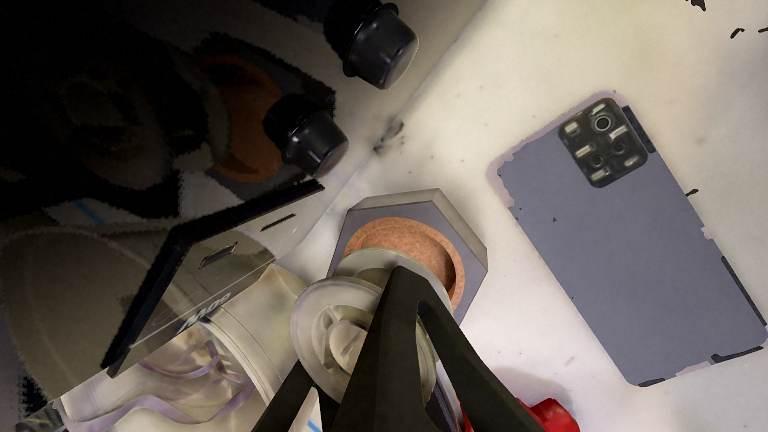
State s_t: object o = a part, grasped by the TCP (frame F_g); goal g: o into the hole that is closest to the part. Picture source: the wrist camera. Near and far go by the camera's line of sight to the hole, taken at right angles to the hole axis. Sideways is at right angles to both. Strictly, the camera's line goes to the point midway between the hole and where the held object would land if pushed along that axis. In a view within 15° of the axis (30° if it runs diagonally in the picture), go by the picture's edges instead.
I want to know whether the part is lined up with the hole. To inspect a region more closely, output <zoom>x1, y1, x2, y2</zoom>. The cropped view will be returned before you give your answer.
<zoom>280, 130, 550, 400</zoom>
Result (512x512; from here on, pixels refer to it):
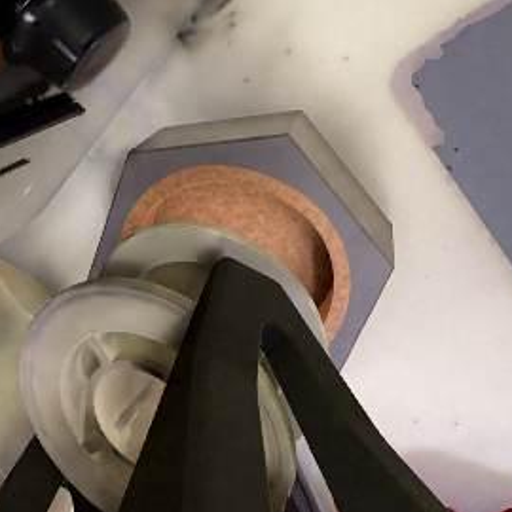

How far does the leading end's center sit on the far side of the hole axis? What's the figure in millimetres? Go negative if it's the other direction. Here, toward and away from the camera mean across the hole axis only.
-3.7

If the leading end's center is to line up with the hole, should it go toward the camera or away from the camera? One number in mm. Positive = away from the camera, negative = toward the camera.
3.7
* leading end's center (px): x=204, y=339
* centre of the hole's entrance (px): x=228, y=277
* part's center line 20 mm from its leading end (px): x=163, y=387
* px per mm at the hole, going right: 3.5
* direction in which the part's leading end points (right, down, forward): [0.42, -0.25, 0.87]
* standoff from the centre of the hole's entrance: 38.6 mm
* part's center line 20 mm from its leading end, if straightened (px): x=179, y=391
